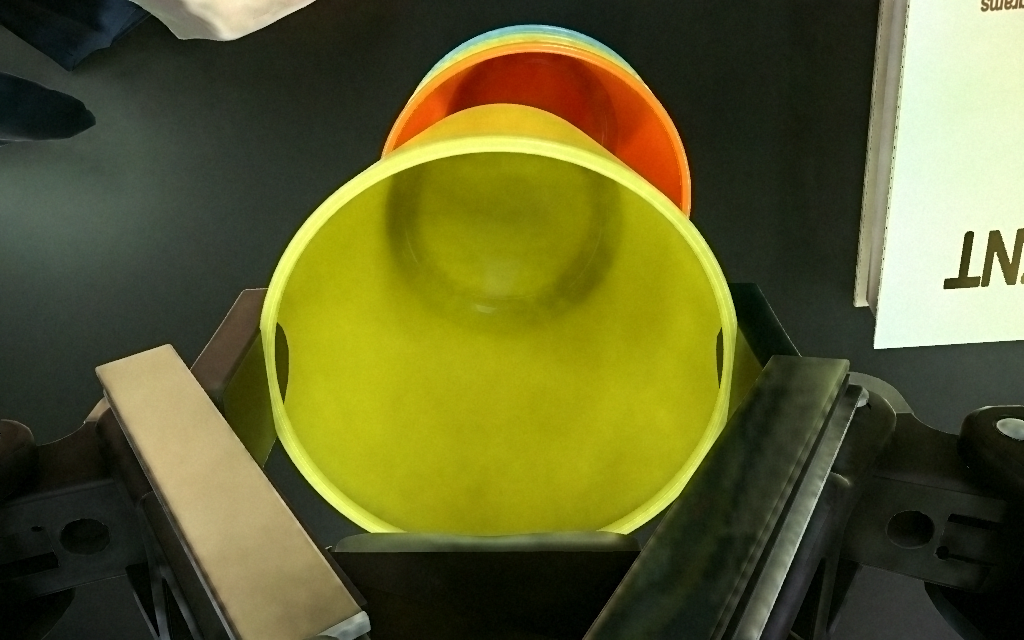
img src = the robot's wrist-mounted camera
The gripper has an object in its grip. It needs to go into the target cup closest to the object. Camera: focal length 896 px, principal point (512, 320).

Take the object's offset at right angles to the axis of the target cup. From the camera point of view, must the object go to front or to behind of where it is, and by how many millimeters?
To front, 2.4 mm
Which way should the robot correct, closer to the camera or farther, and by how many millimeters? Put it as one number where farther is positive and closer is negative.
-2.4 mm
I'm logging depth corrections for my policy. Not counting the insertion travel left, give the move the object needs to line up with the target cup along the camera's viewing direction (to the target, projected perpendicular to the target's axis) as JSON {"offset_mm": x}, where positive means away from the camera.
{"offset_mm": -2.4}
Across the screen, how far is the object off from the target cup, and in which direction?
7.2 mm to the left
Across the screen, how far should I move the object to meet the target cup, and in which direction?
7.2 mm to the right
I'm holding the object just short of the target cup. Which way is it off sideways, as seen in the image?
Left.
